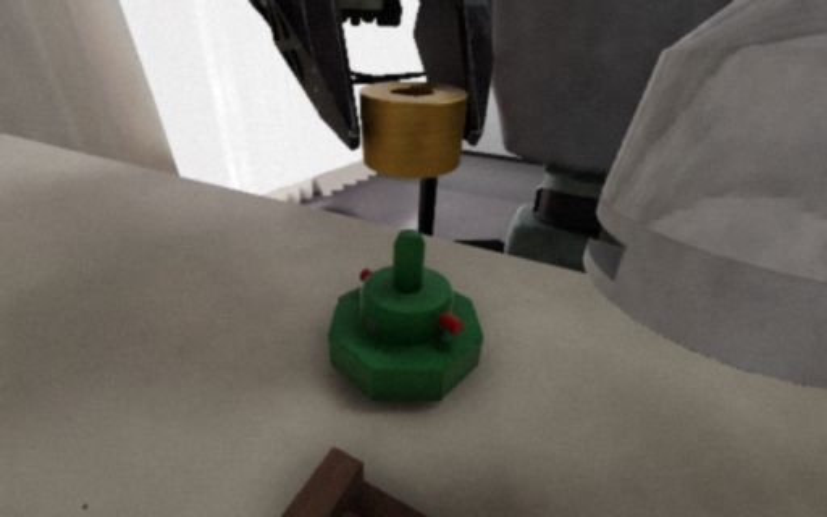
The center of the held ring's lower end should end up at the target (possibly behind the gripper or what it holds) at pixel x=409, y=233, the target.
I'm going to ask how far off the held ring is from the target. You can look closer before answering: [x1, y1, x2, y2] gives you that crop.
[270, 70, 510, 310]
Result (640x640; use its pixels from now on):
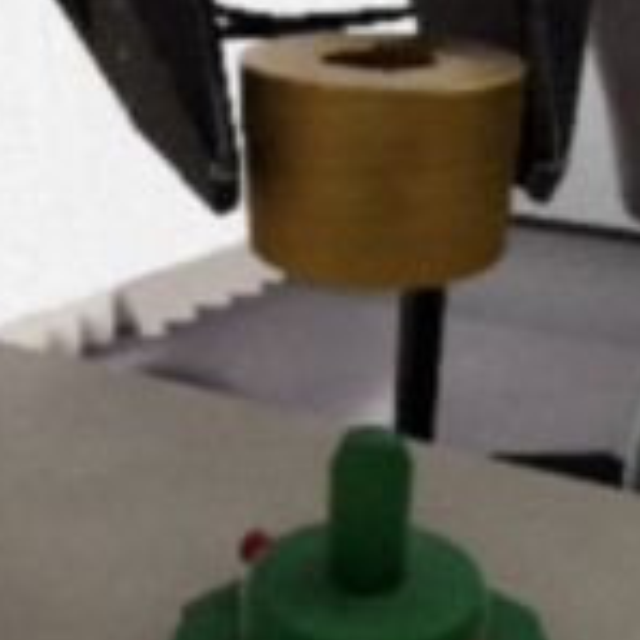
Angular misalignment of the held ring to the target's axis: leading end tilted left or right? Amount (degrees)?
Right, 1 degree
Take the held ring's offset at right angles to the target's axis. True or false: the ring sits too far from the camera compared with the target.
True
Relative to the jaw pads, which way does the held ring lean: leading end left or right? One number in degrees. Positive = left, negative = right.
0
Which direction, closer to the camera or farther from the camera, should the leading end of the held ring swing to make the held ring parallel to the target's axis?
Closer
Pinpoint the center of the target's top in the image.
[372, 435]
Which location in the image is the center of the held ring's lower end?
[377, 240]
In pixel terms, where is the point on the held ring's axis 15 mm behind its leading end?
[381, 80]
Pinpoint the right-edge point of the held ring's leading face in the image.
[506, 244]
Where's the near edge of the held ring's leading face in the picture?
[374, 292]
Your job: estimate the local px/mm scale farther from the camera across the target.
4.0
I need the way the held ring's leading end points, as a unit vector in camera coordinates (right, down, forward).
[-0.03, 0.81, 0.58]
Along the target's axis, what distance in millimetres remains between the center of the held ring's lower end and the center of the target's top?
18.2 mm
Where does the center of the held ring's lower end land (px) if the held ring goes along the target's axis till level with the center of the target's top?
[369, 407]
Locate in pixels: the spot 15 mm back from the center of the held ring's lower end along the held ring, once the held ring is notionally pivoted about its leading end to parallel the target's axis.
[384, 77]
